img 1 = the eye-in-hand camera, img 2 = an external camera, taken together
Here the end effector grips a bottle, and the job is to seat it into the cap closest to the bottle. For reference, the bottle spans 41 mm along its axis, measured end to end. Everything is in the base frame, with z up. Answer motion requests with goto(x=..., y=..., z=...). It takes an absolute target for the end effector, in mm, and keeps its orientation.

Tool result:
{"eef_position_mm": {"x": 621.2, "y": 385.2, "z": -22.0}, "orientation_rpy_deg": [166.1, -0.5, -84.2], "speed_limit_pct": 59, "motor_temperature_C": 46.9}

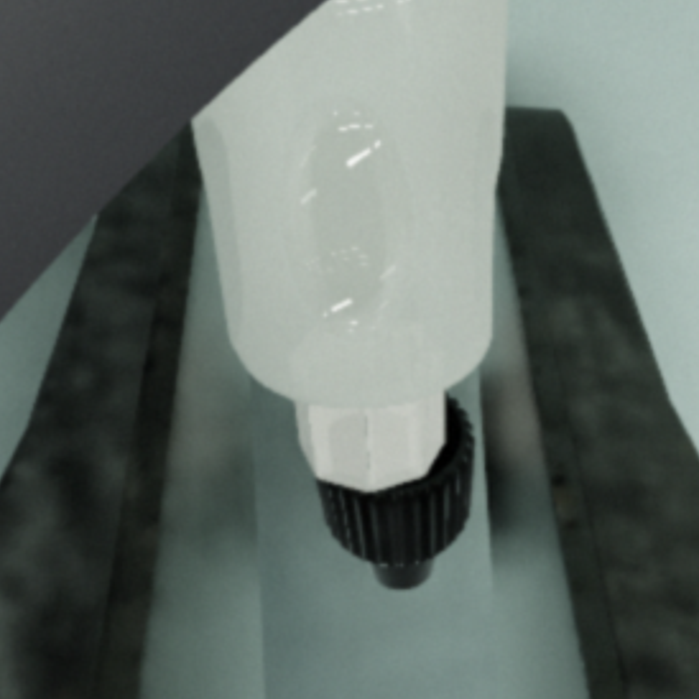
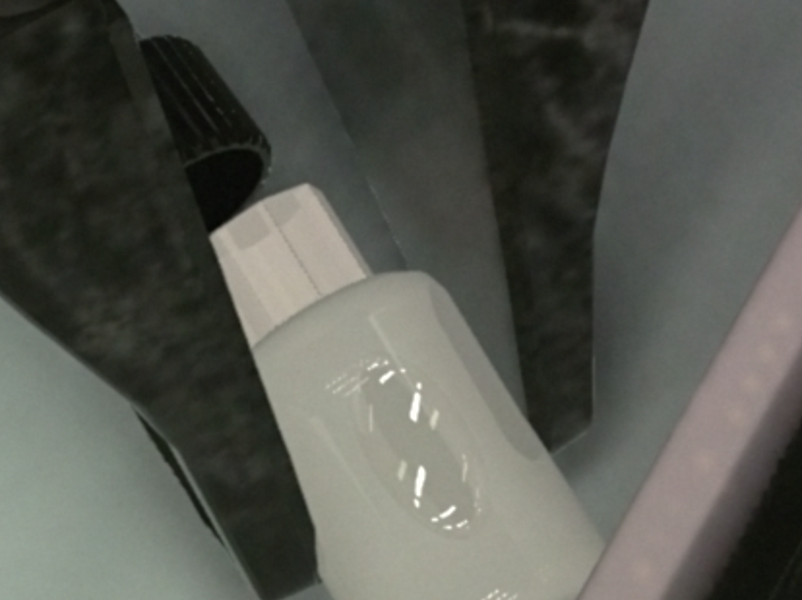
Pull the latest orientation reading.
[166.1, -0.5, -84.2]
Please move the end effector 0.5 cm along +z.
goto(x=621.2, y=385.2, z=-17.0)
